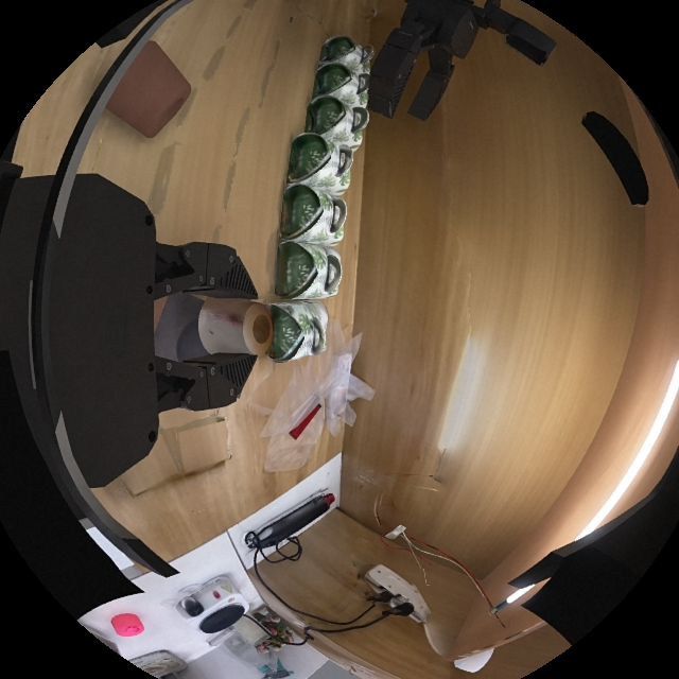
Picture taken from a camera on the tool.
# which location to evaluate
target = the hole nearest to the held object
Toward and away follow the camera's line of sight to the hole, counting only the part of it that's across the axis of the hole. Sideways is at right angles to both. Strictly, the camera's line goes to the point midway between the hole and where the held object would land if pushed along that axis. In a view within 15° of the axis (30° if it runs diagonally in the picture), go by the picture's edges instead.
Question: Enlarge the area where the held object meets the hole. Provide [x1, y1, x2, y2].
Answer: [150, 240, 320, 410]
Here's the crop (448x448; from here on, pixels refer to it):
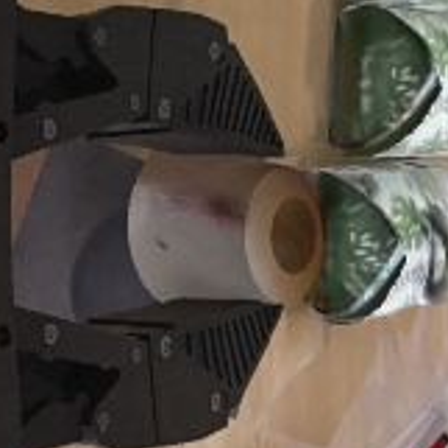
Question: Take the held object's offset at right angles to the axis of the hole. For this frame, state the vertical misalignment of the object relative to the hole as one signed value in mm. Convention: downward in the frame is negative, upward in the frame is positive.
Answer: +24.1 mm
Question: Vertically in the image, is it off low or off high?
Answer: High
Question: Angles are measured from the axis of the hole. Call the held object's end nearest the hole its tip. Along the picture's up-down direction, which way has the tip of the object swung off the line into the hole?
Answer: Downward
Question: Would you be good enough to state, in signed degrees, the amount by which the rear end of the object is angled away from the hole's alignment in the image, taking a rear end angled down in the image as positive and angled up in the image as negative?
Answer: -17°
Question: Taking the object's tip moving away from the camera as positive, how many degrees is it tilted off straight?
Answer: -12°
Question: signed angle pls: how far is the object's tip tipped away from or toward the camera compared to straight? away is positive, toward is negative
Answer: -12°
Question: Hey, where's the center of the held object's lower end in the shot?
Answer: (187, 224)
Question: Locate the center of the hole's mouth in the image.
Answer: (143, 283)
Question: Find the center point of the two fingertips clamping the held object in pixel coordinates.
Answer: (244, 225)
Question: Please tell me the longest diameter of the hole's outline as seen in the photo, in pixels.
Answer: 160
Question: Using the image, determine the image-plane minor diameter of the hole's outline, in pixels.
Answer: 137
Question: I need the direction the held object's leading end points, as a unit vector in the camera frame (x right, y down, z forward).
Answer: [-0.94, -0.03, 0.33]
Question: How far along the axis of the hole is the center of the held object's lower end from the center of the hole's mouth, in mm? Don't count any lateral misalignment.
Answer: 21.4 mm
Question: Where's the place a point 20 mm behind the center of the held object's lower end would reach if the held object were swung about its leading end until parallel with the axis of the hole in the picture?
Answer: (217, 237)
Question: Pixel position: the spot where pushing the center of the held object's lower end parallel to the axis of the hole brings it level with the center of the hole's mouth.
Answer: (160, 212)
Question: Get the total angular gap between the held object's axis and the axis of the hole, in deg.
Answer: 21
